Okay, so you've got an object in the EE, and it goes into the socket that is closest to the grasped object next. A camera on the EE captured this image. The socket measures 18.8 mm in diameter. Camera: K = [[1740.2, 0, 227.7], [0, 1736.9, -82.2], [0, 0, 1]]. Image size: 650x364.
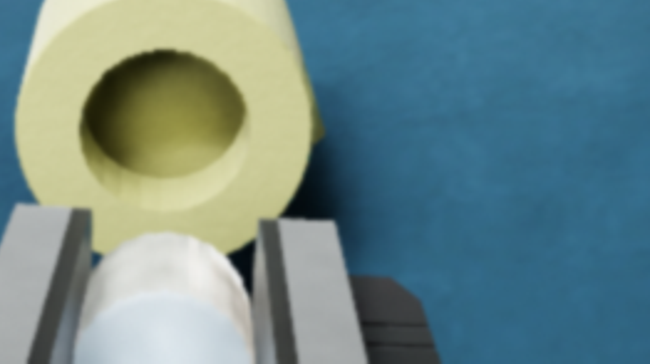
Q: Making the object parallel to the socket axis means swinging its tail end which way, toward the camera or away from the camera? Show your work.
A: If it were straight, the object would be seen about 26° from end-on
It's seen about 19° from end-on
Its tail end leans 26 - 19 = 7° toward the camera, so its leading end points away from the camera
So: away
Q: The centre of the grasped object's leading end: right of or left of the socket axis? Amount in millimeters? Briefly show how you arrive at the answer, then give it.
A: Leading end at (164,314), socket at (164,131)
Gap along the axis ≈ 34.0 mm
Pushed straight in, it lands at (164,177)
Its miss has a component of 0.4 px left
Scale that way ≈ 9.04 px/mm
Offset = 0.4 / 9.04 = 0.0 mm
So: 0.0 mm
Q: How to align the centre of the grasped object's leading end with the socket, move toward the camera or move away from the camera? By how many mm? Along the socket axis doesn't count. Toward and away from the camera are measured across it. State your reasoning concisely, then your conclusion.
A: Leading end at (164,314), socket at (164,131)
Gap along the axis ≈ 34.0 mm
Pushed straight in, it lands at (164,177)
Its miss has a component of 46.2 px away from the camera
Scale that way ≈ 8.51 px/mm
Offset = 46.2 / 8.51 = 5.4 mm
So: toward, 5.4 mm
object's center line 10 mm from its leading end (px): (162,353)
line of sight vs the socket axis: 20 degrees
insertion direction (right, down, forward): [-0.03, -0.23, 0.97]
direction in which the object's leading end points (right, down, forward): [-0.02, -0.11, 0.99]
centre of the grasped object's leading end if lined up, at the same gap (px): (164,259)
